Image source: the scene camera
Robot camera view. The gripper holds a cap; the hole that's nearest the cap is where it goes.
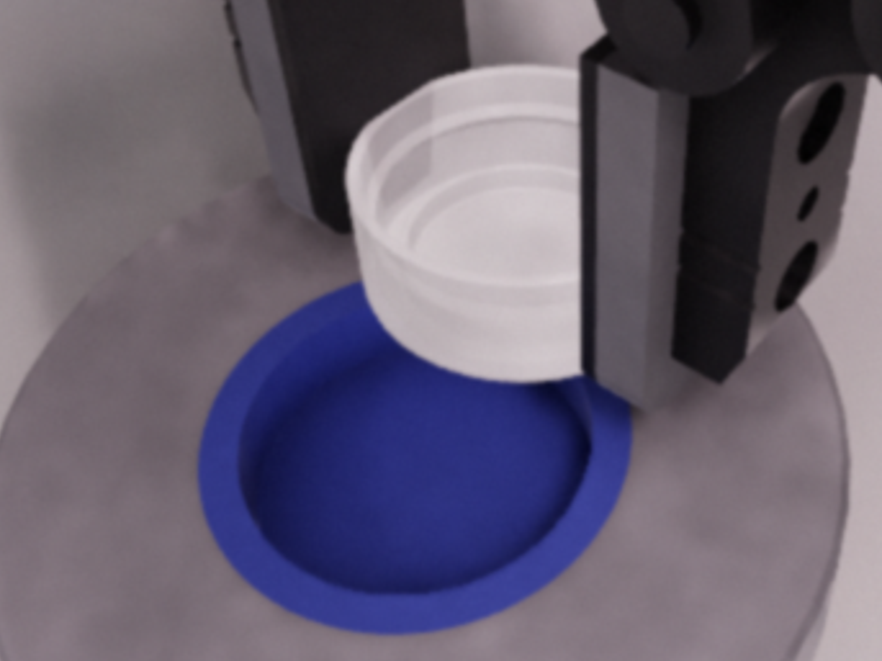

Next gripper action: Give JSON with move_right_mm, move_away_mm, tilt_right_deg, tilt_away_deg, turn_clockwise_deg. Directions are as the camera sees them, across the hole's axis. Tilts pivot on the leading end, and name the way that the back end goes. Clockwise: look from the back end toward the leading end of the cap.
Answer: {"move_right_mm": -12.8, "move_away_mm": -15.8, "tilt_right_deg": -5, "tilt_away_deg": -6, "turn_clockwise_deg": 0}
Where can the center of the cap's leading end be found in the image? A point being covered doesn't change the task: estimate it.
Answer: (524, 269)
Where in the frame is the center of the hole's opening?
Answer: (415, 433)
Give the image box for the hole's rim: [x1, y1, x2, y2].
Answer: [237, 296, 592, 595]
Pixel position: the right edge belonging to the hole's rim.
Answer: (589, 403)
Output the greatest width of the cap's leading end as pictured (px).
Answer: 319 px
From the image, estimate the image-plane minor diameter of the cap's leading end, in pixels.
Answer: 216 px
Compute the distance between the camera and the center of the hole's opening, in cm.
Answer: 12.7 cm
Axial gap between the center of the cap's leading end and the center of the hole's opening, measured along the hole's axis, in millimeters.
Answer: 2.0 mm
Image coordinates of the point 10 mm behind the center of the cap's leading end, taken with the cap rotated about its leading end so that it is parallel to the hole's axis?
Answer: (516, 199)
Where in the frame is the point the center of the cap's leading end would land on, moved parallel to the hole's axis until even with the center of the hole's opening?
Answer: (525, 281)
